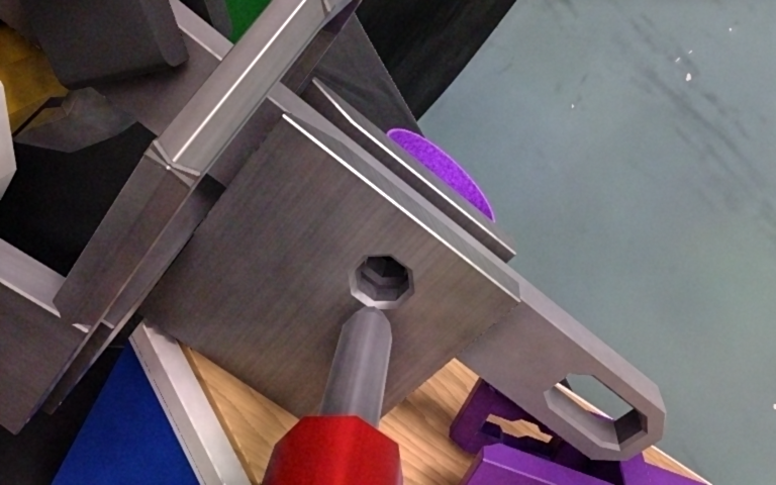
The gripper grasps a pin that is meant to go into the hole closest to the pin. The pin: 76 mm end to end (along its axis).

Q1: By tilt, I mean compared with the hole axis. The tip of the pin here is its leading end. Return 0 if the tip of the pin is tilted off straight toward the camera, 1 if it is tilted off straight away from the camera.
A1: 1
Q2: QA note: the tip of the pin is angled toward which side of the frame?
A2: Left
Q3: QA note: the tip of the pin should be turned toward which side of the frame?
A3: Right
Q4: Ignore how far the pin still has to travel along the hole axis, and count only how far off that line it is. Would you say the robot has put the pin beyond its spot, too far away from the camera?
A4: Yes
